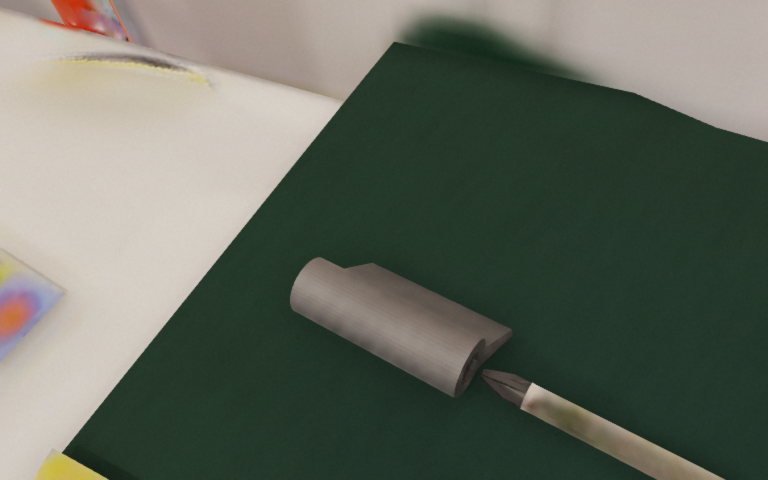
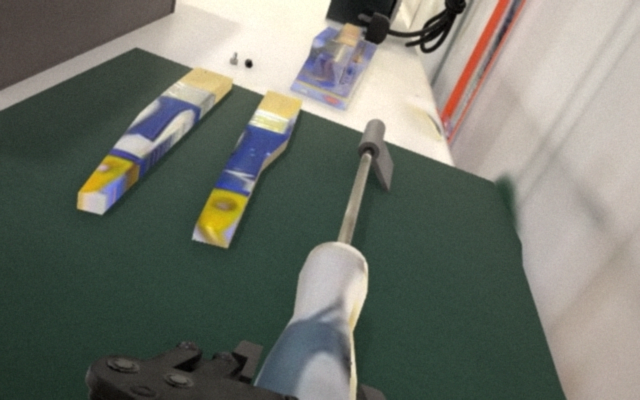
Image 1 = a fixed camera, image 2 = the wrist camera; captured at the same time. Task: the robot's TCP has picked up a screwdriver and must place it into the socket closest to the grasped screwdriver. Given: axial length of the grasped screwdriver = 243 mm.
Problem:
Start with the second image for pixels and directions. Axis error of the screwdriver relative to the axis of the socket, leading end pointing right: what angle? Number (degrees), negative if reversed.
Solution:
-1

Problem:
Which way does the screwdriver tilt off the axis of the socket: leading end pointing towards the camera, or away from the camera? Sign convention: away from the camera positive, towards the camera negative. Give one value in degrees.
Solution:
-1

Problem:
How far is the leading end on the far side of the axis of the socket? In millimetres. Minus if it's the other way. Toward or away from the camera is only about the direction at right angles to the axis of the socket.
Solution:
-1.6

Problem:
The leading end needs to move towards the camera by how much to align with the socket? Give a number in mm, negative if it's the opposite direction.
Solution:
-1.6
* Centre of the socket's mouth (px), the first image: (470, 368)
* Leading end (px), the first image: (482, 373)
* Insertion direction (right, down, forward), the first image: [-0.84, -0.38, 0.39]
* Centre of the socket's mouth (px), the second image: (368, 151)
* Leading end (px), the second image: (368, 151)
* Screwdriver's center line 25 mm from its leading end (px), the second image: (364, 168)
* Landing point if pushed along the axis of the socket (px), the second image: (369, 149)
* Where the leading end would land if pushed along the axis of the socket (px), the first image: (469, 366)
